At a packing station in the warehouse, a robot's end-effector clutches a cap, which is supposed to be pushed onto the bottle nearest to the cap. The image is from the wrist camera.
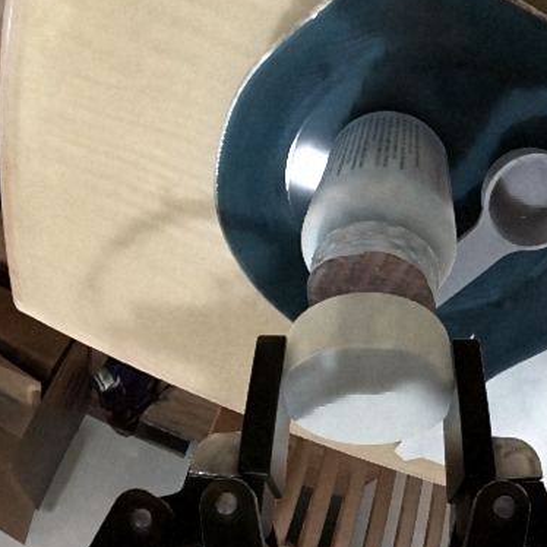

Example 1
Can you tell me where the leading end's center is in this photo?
(367, 351)
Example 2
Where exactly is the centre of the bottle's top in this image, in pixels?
(371, 303)
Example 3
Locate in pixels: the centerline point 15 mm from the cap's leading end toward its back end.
(367, 397)
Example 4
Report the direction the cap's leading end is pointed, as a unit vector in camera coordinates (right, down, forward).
[0.07, -0.70, 0.71]
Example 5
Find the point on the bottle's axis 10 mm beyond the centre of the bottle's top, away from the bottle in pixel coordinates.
(368, 329)
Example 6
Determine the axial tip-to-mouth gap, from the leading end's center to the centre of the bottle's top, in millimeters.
12.7 mm
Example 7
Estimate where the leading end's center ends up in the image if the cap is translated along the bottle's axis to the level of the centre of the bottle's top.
(372, 318)
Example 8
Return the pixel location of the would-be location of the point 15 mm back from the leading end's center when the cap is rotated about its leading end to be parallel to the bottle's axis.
(361, 397)
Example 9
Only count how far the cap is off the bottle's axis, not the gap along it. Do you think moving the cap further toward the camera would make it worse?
No
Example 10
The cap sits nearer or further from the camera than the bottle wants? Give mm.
Further, 5.8 mm.
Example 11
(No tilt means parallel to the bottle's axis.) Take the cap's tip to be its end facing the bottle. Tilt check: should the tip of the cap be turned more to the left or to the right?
right
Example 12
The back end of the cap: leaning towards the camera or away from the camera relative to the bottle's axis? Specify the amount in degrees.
towards, 1°
